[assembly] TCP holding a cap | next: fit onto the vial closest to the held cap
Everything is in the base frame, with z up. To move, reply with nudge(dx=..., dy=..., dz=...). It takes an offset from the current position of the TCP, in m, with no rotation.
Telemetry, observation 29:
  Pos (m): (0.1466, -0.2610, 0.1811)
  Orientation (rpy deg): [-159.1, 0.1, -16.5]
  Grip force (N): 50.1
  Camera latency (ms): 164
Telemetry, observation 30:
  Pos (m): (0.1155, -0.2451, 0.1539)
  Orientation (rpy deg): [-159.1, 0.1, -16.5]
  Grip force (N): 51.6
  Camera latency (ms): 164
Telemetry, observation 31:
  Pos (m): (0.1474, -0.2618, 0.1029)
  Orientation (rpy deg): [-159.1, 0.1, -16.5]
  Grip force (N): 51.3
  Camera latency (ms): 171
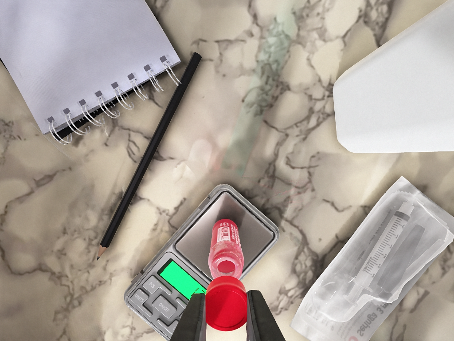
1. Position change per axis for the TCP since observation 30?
(0.0319, -0.0167, -0.0510)
